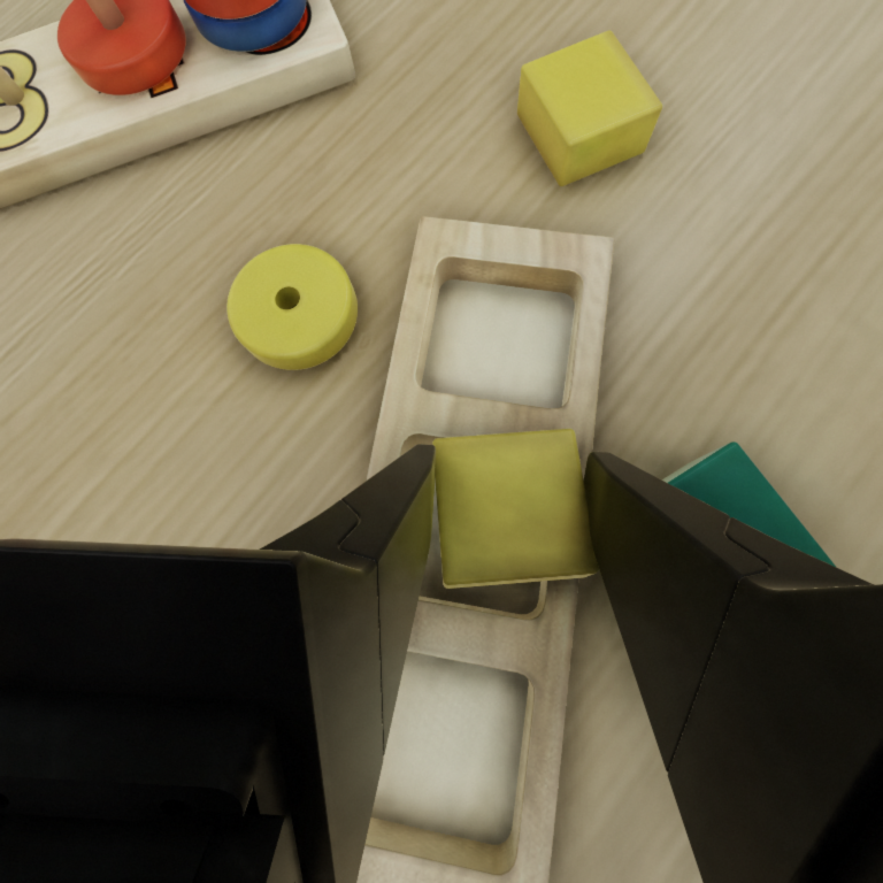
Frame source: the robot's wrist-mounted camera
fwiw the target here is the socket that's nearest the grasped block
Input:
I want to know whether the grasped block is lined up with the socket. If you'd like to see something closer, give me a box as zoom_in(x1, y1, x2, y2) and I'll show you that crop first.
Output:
zoom_in(280, 320, 680, 720)
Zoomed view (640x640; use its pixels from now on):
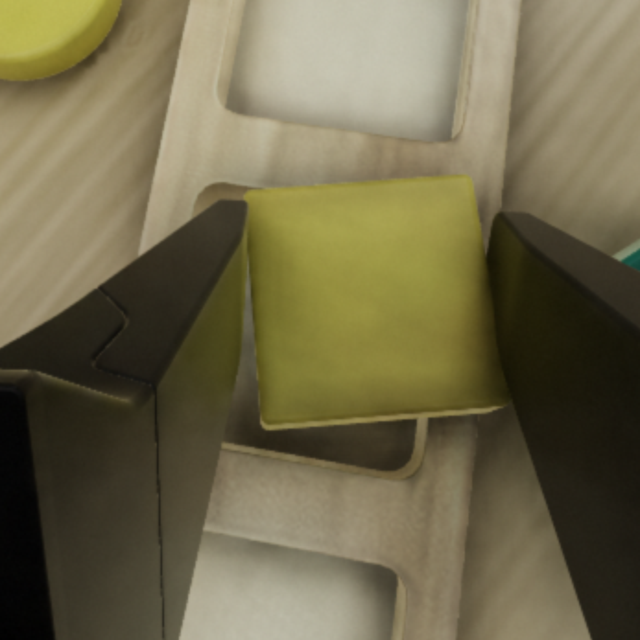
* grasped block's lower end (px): (363, 308)
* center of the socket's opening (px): (304, 323)
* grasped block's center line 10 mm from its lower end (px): (371, 292)
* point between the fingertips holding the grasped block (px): (358, 242)
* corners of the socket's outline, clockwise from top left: (198, 178), (453, 216), (421, 486), (148, 435)
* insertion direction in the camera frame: [0.06, 0.24, 0.97]
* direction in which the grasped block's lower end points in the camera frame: [0.00, 0.34, 0.94]
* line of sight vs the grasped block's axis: 14°
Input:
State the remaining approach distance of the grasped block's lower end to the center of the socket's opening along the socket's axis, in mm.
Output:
Can't tell exactly from nearly end-on: roughly 2 to 16 mm. A look from the side would help.
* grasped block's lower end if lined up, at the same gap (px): (303, 320)
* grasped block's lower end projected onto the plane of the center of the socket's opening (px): (360, 312)
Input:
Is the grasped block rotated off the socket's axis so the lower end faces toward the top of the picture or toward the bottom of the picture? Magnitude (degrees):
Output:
down, 6°
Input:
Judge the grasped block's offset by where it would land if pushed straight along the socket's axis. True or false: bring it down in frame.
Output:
True
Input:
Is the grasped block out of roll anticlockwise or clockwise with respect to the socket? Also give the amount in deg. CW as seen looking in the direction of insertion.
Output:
anticlockwise, 14°
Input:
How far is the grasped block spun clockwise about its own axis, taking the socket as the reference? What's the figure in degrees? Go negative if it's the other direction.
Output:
-14
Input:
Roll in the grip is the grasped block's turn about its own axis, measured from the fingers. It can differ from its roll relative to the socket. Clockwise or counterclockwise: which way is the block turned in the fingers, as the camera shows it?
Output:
counterclockwise
